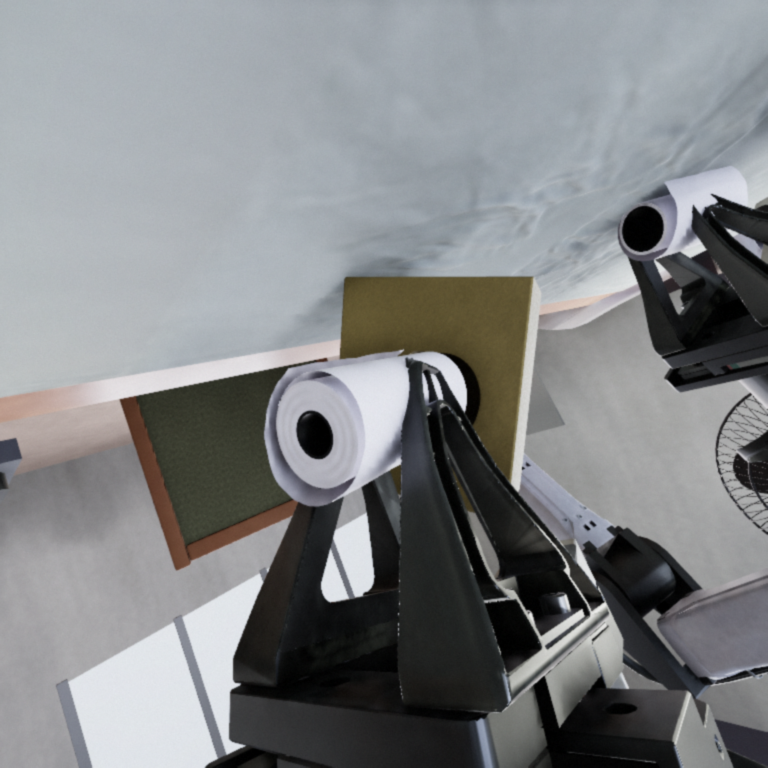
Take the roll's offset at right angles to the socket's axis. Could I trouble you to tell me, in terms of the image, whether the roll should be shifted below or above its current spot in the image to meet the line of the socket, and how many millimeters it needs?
Below, 2.1 mm
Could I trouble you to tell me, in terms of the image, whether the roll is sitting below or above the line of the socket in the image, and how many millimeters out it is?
Above, 2.1 mm
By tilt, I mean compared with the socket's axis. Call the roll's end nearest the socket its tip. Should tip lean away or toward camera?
away
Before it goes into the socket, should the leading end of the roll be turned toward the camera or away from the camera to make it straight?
away
